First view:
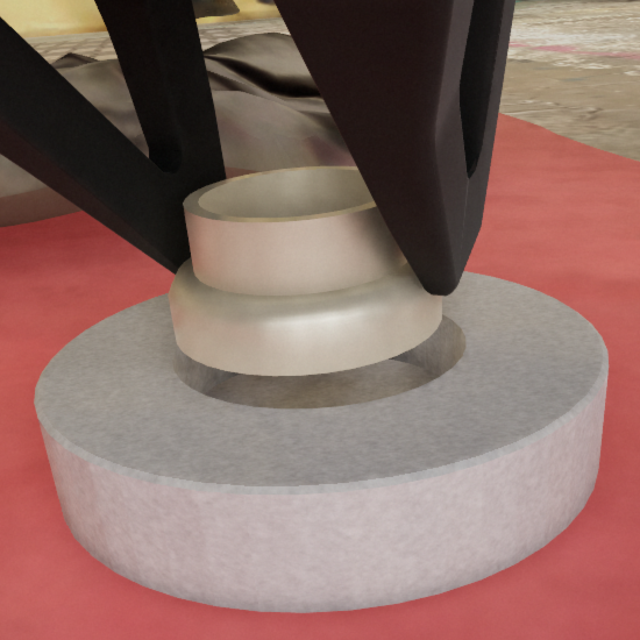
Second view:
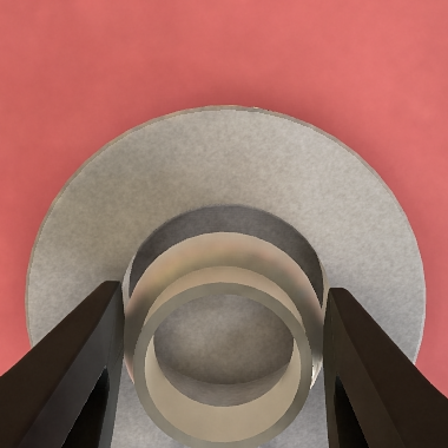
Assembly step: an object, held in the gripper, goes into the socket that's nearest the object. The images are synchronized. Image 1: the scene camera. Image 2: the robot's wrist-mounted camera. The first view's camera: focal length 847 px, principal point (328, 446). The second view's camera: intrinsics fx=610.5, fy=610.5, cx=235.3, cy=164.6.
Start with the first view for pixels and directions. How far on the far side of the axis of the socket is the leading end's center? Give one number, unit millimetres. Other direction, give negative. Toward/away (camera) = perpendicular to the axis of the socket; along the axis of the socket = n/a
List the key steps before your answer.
The first view: leading end at (308, 319), socket at (318, 344)
The second view: leading end at (224, 326), socket at (225, 308)
Let g be the gap along the axis, d the offset away from the first view's camera, and s the offset to the right in the first view
s ≈ -1.2 mm
In the first view it looks 3.7 mm out along the axis: 0.93 g + 0.37 d = 3.7
In the second view it looks 3.6 mm out along the axis: 0.33 g - 0.83 d - 0.44 s = 3.6
Solving: g = 4.7 mm, d = -1.8 mm
Final answer: -1.8
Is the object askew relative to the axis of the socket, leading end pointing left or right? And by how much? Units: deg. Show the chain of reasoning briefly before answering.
Leading end at (308, 319)
10 mm back along its center line: (301, 250)
If it were straight, that would be at (302, 250)
The difference has a component of 0.8 px left
At about 7.29 px/mm, that's 0.8 / 7.29 = 0.1 mm
Its rear end leans asin(0.1 / 10) = 1° that way, so its leading end points right
Final answer: right, 1°
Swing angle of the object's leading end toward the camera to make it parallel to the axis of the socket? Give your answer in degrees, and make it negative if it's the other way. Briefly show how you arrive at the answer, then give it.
Leading end at (308, 319)
10 mm back along its center line: (301, 250)
If it were straight, that would be at (302, 250)
The difference has a component of 0.4 px toward the camera
At about 1.99 px/mm, that's 0.4 / 1.99 = 0.2 mm
Its rear end leans asin(0.2 / 10) = 1° that way, so its leading end points away from the camera
Final answer: 1
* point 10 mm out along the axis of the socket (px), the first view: (313, 278)
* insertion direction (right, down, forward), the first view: [0.07, 0.88, 0.48]
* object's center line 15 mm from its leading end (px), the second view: (223, 361)
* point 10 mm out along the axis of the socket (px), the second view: (225, 326)
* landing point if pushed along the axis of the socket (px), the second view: (224, 318)
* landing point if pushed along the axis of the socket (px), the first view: (310, 349)
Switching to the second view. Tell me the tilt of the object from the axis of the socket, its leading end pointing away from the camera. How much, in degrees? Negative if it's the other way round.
-1
